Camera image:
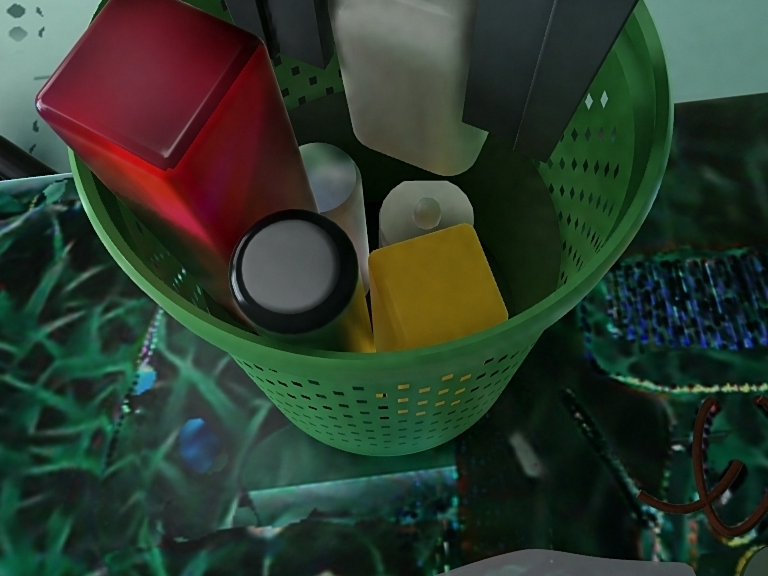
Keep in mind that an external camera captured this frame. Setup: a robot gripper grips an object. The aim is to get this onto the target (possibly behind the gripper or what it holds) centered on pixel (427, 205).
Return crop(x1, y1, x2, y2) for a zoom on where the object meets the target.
crop(290, 0, 620, 330)
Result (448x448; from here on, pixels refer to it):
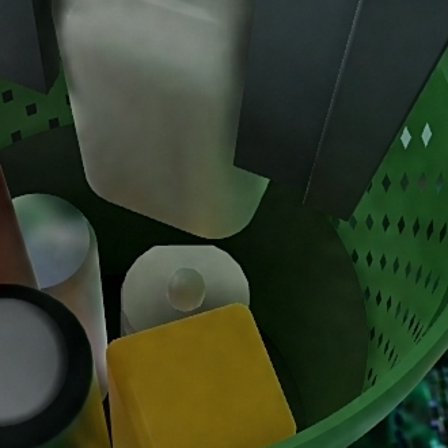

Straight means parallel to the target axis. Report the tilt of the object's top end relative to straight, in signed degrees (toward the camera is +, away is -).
+4°

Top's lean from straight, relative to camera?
4° toward the camera.

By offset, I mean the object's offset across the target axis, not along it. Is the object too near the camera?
Yes

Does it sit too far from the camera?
No.

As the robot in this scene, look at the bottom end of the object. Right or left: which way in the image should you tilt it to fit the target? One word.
left

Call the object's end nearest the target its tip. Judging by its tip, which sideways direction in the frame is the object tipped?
Right
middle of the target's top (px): (186, 278)
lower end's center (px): (186, 149)
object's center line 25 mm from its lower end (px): (187, 15)
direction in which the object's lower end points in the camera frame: [0.06, 0.28, 0.96]
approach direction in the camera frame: [0.02, 0.35, 0.94]
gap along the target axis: 37 mm
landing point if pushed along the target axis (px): (178, 285)
